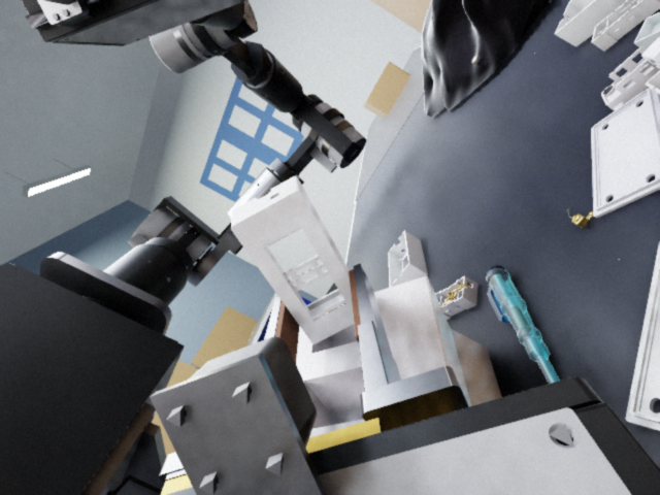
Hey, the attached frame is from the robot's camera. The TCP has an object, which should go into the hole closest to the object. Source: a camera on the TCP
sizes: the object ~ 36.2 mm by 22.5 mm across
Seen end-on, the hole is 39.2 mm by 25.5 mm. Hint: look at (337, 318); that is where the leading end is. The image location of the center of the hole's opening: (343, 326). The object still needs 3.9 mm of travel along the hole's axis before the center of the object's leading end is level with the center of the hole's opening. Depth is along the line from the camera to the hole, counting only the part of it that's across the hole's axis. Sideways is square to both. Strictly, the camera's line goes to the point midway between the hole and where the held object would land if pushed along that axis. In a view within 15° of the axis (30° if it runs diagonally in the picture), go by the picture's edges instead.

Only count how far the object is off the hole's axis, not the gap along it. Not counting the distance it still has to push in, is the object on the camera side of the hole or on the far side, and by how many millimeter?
On the far side, 5 mm.
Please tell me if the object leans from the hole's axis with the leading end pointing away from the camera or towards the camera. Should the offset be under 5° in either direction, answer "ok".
ok
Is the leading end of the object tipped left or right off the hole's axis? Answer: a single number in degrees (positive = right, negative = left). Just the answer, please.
-1
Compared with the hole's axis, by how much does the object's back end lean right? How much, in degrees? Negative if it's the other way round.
1
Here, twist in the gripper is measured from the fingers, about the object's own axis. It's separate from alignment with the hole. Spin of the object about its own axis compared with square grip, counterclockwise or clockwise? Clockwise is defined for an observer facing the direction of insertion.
counterclockwise
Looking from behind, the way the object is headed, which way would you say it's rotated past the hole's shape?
Counterclockwise.
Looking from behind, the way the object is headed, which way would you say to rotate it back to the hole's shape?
Clockwise.
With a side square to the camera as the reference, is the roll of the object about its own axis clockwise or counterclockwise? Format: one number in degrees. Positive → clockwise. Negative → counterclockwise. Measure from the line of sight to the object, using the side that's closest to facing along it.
8
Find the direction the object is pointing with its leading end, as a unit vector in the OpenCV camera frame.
[0.44, 0.78, 0.45]
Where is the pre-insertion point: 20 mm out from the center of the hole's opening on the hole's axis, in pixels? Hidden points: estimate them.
(327, 301)
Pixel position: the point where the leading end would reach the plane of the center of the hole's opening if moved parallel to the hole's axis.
(340, 322)
